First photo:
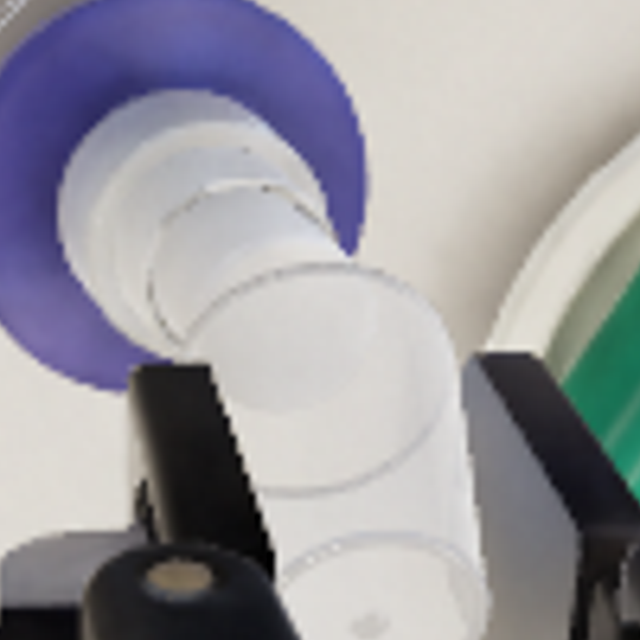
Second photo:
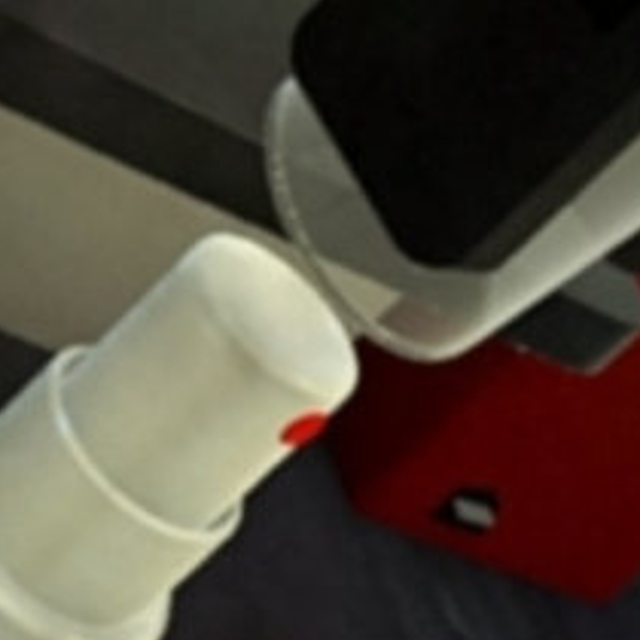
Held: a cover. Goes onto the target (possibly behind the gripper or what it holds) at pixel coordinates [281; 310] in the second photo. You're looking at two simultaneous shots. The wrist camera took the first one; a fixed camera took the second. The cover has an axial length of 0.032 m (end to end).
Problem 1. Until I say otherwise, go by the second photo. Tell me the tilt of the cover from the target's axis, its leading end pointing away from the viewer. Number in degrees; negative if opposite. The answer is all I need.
14.3
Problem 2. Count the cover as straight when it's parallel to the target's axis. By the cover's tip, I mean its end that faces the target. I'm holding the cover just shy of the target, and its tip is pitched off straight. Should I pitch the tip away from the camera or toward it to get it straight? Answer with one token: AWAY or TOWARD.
TOWARD
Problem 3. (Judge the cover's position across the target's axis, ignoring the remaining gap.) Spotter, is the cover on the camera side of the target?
Yes
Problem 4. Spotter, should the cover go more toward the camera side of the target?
No
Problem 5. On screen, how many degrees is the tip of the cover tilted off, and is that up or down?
12.3°, up
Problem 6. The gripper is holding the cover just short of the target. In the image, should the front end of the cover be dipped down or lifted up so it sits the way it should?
down
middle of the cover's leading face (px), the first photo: [311, 381]
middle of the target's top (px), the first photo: [289, 329]
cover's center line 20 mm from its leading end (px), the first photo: [347, 530]
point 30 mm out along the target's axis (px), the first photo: [390, 440]
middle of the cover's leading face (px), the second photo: [381, 209]
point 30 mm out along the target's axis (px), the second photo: [536, 61]
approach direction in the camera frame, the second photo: [-0.67, 0.70, 0.26]
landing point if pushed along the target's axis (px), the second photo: [273, 314]
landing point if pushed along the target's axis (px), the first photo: [271, 336]
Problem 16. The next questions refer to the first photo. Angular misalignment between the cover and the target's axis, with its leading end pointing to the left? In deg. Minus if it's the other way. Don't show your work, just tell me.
-6.1
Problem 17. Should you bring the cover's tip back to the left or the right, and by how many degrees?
The left, 6.1°
